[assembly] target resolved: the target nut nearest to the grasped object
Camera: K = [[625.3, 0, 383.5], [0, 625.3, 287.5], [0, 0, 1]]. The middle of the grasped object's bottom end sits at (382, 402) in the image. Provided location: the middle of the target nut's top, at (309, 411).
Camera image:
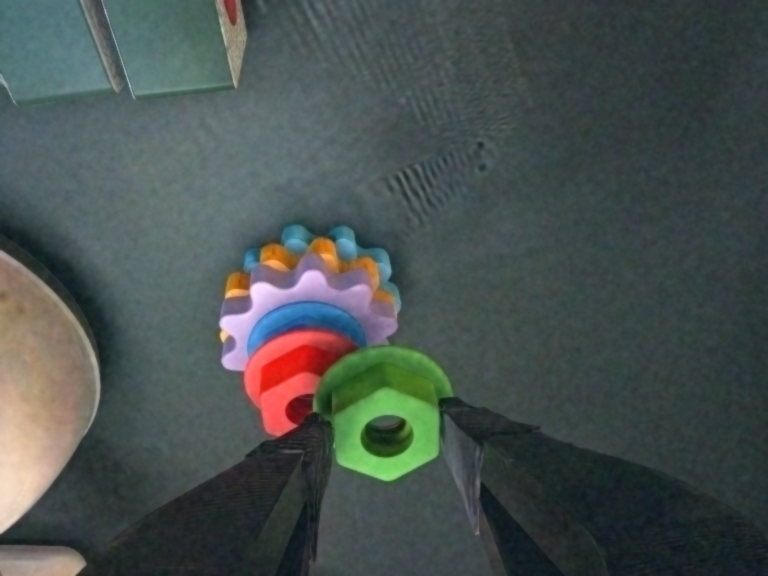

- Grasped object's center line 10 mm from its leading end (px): (386, 428)
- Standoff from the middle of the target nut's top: 4.7 mm
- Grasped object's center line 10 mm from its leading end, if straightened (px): (387, 434)
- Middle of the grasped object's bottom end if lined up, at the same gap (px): (309, 425)
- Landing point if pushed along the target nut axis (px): (381, 388)
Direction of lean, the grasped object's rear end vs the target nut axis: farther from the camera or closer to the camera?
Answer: Closer
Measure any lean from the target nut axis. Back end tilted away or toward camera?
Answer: toward
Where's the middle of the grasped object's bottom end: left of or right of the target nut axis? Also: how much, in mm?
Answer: Right, 18.7 mm
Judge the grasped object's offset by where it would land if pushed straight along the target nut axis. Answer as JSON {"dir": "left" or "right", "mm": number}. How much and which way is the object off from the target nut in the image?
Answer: {"dir": "right", "mm": 18.7}
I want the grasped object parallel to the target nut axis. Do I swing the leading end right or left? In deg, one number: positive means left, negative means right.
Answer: 1
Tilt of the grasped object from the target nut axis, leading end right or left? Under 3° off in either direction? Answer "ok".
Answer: ok
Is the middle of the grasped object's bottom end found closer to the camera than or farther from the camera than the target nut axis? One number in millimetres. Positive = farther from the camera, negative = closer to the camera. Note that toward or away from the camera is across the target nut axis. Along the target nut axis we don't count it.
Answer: -6.1
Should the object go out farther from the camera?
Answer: Yes
